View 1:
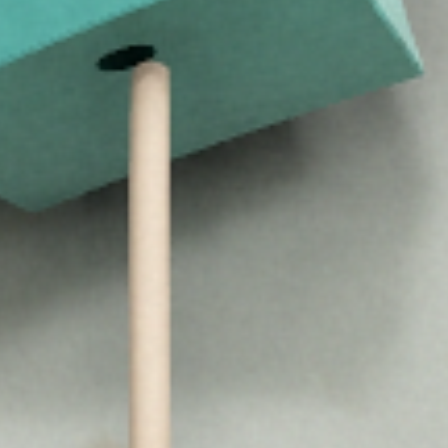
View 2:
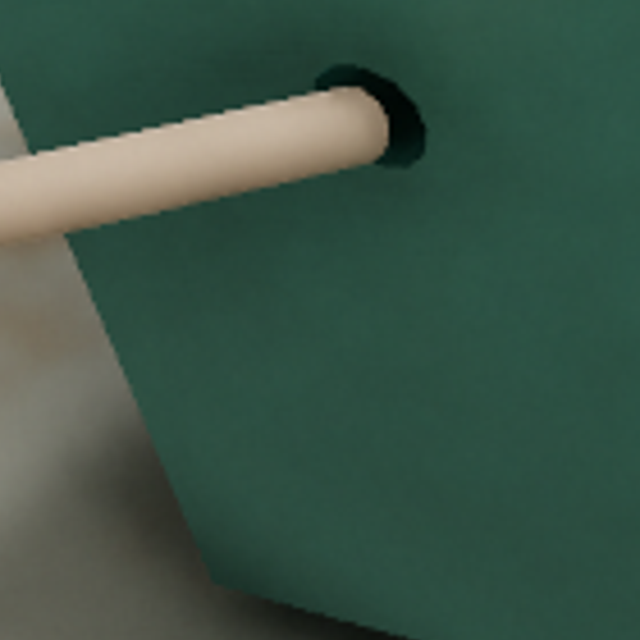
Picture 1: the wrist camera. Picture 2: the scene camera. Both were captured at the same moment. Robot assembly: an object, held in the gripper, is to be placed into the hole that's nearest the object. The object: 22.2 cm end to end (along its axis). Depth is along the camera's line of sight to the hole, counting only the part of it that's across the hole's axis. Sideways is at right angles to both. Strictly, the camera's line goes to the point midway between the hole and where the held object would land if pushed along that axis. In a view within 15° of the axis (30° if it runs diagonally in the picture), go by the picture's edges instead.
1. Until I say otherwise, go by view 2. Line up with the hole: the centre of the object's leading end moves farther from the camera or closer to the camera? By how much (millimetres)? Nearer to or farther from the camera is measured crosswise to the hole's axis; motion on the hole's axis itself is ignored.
2.8 mm farther
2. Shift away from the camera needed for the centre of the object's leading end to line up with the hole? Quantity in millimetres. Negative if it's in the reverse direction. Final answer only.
2.8
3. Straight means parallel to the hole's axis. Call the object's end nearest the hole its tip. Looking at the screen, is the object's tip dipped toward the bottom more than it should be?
Yes
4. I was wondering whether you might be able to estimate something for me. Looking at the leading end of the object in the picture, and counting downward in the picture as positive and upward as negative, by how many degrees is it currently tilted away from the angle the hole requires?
+16.9°
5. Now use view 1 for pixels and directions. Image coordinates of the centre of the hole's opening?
[126, 58]
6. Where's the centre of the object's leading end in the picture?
[149, 69]
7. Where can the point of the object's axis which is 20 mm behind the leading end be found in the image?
[153, 215]
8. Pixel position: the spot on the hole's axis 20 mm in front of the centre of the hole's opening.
[170, 210]
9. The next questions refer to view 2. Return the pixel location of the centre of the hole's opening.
[368, 116]
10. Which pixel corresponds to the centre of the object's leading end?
[366, 122]
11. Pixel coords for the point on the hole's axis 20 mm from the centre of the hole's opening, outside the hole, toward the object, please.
[127, 286]
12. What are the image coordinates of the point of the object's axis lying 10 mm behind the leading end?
[212, 158]
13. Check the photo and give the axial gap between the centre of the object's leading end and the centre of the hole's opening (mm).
2.9
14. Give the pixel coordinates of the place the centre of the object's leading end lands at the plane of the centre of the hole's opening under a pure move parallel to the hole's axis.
[400, 98]
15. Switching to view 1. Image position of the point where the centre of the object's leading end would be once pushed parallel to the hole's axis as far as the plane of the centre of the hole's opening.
[143, 47]
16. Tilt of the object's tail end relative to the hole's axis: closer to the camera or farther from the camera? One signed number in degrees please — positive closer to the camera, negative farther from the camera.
12.4
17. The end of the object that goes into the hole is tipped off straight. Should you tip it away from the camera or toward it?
toward
